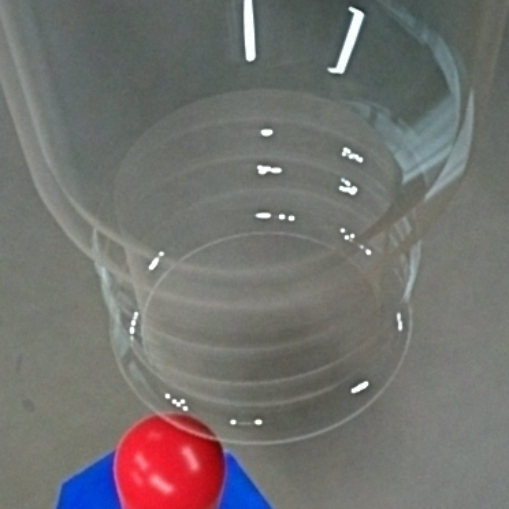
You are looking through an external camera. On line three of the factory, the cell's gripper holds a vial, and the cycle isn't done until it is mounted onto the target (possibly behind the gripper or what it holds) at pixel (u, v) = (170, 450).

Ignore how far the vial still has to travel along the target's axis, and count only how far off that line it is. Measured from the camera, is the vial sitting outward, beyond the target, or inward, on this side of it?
Outward

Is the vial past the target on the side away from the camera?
Yes

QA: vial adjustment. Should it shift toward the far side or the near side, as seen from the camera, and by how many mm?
Near side, 0.8 mm

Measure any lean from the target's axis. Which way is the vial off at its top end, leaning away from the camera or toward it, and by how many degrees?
Away from the camera, 10°

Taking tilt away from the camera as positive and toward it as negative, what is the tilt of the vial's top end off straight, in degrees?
+10°

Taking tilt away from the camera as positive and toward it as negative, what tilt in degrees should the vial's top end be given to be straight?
-10°

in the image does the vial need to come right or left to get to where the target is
left

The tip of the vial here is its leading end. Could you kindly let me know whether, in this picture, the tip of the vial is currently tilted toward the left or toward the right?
The tip is tilted toward the right.

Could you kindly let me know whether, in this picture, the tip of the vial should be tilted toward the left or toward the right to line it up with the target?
The tip should be tilted toward the left.

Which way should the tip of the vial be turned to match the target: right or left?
Left
